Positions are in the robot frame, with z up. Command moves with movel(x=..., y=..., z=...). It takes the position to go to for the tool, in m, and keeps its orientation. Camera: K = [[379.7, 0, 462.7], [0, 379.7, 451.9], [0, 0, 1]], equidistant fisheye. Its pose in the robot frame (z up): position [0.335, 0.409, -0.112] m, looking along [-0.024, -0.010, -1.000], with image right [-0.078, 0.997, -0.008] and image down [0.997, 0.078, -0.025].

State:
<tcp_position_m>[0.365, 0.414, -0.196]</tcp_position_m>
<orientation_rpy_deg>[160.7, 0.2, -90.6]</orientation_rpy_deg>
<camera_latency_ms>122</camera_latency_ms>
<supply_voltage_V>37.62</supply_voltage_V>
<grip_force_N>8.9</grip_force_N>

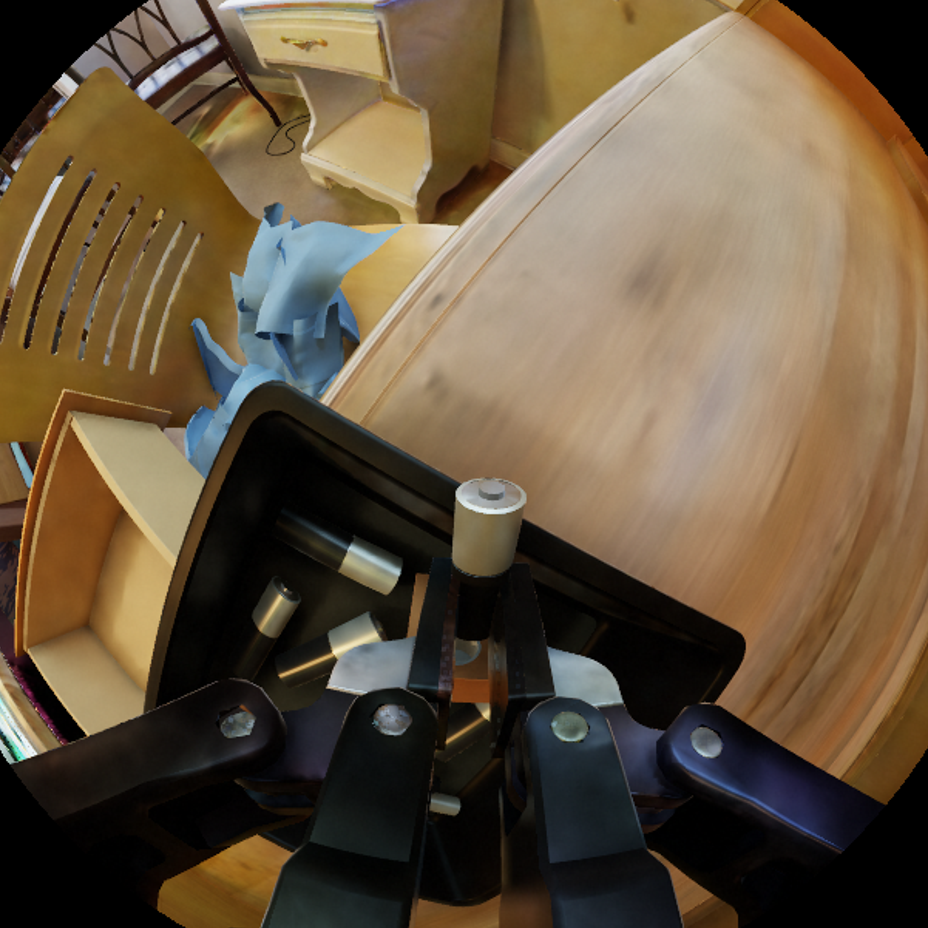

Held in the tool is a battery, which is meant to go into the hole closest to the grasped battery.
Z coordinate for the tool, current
-0.196
